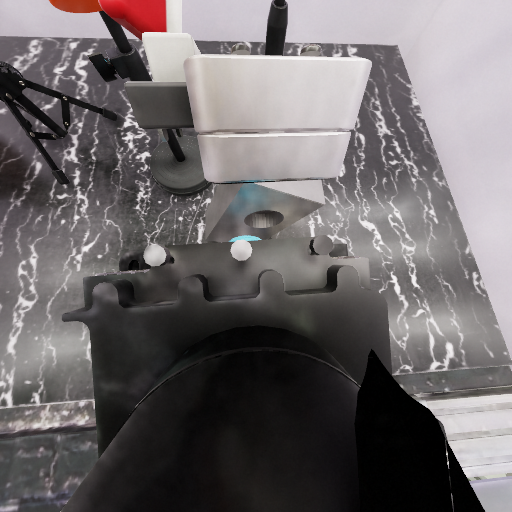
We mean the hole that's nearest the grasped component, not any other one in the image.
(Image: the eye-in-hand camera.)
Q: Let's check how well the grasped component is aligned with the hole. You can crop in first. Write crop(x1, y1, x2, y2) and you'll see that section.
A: crop(160, 140, 290, 270)
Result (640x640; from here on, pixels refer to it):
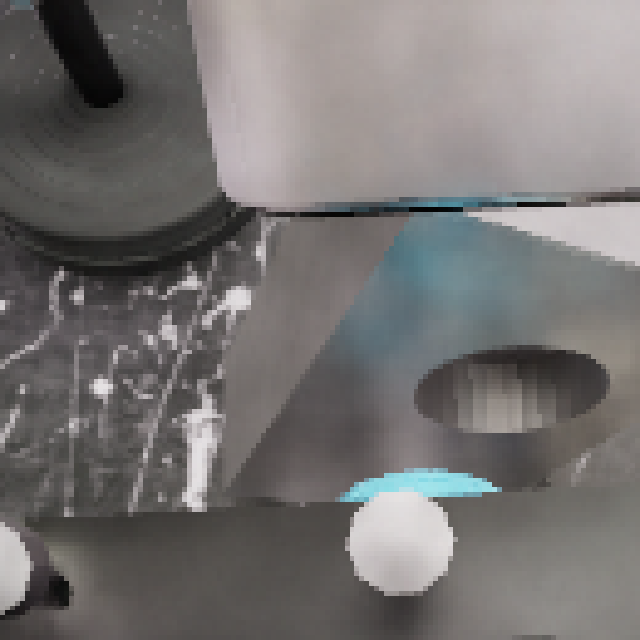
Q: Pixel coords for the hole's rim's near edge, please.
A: (514, 346)
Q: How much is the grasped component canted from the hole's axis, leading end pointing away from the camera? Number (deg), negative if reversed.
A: 8
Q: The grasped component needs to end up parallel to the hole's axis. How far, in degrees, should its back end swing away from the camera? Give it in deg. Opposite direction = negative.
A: 8
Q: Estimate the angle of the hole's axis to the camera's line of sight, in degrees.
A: 65 deg
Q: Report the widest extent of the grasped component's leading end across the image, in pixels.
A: 166 px
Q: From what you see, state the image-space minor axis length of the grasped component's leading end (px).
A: 72 px
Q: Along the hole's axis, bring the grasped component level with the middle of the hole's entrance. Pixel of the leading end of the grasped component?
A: (415, 389)
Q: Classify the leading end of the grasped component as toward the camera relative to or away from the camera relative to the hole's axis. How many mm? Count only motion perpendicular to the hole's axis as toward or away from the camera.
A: Unclear from this view: somewhere between 9.0 mm toward and 2.0 mm away. I'd look again from closer, or from another side.
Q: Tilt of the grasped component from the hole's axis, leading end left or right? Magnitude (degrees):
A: left, 1 deg
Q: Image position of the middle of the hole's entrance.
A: (511, 394)
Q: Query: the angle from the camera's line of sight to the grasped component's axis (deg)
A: 65 deg
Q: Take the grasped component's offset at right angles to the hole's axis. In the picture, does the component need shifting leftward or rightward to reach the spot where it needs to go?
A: It needs shifting rightward.
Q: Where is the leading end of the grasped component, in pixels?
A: (420, 503)
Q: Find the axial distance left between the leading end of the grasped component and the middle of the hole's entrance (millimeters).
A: 25.6 mm
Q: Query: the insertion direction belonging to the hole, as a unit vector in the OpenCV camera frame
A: [-0.06, -0.97, 0.22]
